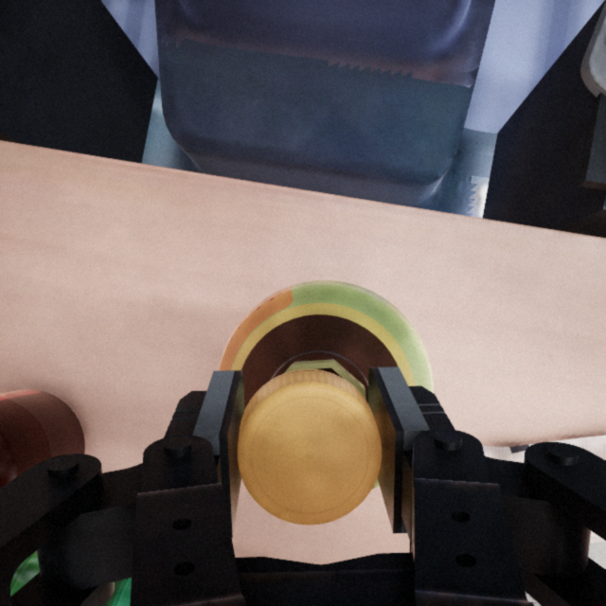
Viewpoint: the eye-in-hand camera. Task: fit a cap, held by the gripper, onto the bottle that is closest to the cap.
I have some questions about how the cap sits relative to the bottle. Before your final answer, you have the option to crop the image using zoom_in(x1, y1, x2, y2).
zoom_in(150, 270, 440, 560)
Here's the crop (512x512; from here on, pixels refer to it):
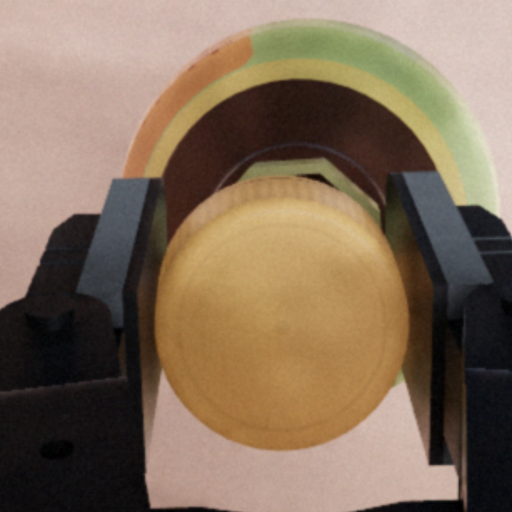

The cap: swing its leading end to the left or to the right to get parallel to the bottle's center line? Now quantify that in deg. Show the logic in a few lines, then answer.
Leading end at (278, 294)
10 mm back along its center line: (281, 313)
If it were straight, that would be at (274, 307)
The difference has a component of 6.7 px to the right
At about 8.1 px/mm, that's 6.7 / 8.1 = 0.8 mm
Its rear end leans asin(0.8 / 10) = 5° that way, so its leading end points to the left
Answer: right, 5°

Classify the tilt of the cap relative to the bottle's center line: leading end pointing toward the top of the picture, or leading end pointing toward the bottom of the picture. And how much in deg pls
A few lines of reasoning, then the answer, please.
Leading end at (278, 294)
10 mm back along its center line: (281, 313)
If it were straight, that would be at (274, 307)
The difference has a component of 5.9 px toward the bottom of the picture
At about 8.19 px/mm, that's 5.9 / 8.19 = 0.7 mm
Its rear end leans asin(0.7 / 10) = 4° that way, so its leading end points toward the top of the picture
Answer: up, 4°

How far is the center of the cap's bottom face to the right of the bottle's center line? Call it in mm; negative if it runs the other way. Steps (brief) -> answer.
Leading end at (278, 294), bottle at (293, 255)
Gap along the axis ≈ 5.1 mm
Pushed straight on, it lands at (280, 287)
Its miss has a component of 12.3 px to the left
Scale that way ≈ 7.32 px/mm
Offset = 12.3 / 7.32 = 1.7 mm
Answer: -1.7

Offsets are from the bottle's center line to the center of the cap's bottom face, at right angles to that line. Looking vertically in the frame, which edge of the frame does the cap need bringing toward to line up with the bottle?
The top edge

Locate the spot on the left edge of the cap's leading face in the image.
(158, 295)
